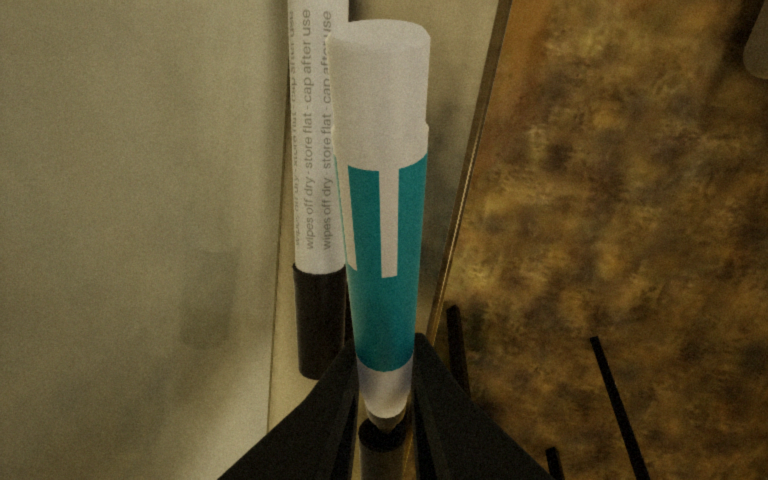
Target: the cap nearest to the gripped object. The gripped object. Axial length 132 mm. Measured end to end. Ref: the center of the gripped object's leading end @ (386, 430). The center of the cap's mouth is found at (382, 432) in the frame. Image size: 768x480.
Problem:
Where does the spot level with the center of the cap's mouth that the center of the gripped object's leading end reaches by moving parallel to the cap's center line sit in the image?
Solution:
(386, 433)
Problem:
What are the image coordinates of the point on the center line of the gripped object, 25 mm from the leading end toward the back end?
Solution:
(385, 399)
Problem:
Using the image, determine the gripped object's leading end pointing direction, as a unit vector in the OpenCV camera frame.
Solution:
[0.01, 0.74, 0.67]
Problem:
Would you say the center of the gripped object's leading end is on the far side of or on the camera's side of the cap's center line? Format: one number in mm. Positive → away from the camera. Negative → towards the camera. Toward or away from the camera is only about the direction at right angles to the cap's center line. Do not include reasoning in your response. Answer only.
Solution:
0
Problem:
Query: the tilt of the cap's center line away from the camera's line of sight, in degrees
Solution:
44.8
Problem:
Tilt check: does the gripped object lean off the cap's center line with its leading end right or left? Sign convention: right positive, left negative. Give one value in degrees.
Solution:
0.9
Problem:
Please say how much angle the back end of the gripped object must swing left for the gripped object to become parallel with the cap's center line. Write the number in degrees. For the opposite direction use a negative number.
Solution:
-0.9
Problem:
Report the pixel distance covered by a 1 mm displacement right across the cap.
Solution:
2.7
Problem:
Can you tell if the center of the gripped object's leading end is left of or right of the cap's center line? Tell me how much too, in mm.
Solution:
2 mm right
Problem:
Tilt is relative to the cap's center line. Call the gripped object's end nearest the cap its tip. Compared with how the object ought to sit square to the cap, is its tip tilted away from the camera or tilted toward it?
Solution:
Away from the camera
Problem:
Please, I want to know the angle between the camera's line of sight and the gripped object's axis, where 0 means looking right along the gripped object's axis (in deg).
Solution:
21.4
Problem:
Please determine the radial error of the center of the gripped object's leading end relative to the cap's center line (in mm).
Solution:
2
